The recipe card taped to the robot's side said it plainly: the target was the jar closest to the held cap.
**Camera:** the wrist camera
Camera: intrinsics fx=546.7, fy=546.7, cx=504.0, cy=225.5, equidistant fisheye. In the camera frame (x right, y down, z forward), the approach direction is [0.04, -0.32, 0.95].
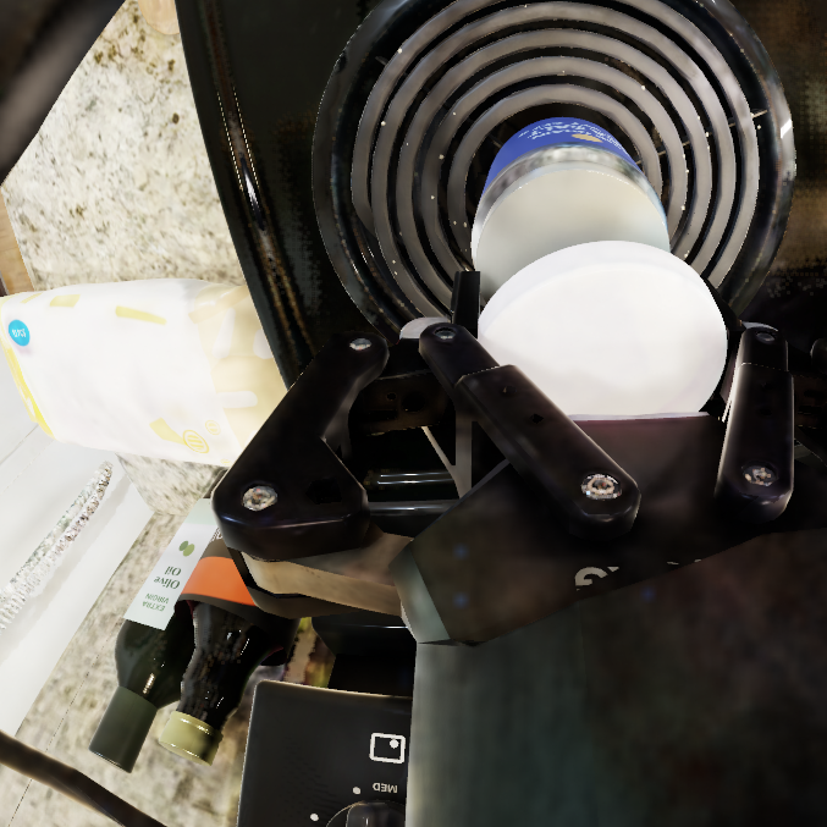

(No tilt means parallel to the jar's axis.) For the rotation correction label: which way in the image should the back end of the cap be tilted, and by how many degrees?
Left, 2.0°
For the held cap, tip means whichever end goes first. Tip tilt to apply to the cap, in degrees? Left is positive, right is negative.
-2.0°
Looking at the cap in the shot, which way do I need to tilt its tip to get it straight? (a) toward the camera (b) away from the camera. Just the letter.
b
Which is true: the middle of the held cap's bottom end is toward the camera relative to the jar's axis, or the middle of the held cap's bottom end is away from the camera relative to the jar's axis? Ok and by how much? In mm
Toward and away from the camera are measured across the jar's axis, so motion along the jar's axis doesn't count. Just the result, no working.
away, 14.3 mm
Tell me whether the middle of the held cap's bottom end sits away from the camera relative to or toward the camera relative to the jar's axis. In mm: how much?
away, 14.3 mm
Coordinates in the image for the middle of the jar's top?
(574, 266)
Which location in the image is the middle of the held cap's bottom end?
(596, 350)
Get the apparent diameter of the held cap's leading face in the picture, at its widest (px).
249 px
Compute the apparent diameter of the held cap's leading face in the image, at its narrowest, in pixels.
189 px
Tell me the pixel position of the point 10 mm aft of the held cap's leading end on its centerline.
(603, 375)
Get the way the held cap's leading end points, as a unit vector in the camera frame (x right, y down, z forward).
[-0.02, -0.43, 0.90]
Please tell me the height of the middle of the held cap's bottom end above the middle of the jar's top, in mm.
25.8 mm
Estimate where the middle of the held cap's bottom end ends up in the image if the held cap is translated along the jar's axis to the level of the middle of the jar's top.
(587, 306)
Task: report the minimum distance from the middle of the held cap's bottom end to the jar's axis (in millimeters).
14.4 mm
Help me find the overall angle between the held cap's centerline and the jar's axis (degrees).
7.8 deg
